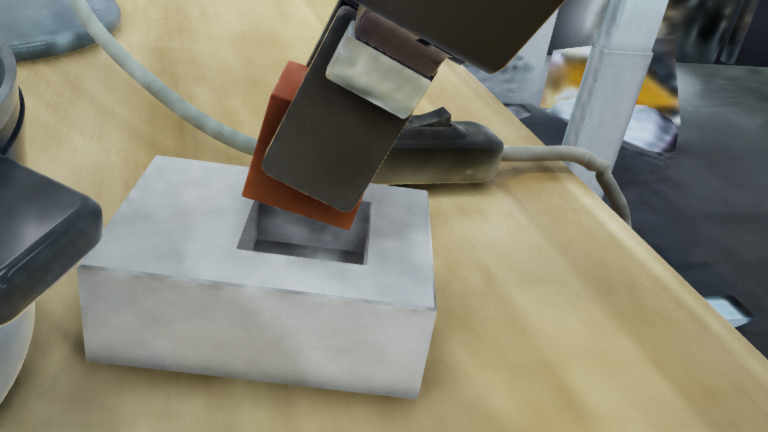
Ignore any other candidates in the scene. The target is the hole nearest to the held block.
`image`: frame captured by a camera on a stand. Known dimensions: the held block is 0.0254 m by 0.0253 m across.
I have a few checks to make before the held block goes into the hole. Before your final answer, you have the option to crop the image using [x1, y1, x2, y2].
[200, 80, 490, 370]
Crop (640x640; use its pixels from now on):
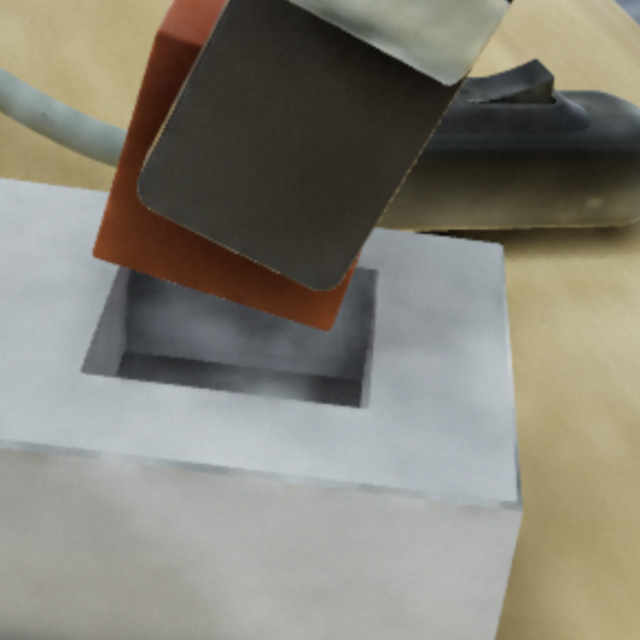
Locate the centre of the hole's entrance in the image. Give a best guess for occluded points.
(241, 317)
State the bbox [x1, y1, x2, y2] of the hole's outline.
[79, 237, 379, 409]
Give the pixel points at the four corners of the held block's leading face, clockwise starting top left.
(134, 159), (343, 228), (329, 335), (89, 258)
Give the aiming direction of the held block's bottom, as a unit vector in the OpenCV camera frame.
[-0.34, 0.83, 0.45]
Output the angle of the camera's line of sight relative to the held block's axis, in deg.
63
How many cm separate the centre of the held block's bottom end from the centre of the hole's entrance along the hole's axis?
0.44 cm
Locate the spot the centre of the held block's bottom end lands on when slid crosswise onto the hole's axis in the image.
(244, 281)
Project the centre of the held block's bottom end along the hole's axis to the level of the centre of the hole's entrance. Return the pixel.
(223, 277)
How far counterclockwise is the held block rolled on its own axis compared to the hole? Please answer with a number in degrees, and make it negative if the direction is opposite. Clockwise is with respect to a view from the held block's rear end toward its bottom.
-1
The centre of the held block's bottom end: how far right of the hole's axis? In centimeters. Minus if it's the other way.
-0.23
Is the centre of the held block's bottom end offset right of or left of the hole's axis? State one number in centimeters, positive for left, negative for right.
0.23
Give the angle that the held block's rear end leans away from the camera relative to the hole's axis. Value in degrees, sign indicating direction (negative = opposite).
1
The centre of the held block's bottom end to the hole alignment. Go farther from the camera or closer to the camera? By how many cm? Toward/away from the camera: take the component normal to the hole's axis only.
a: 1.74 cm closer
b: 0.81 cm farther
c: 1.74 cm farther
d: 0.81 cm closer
d
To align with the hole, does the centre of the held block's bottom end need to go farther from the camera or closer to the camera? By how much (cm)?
0.81 cm closer
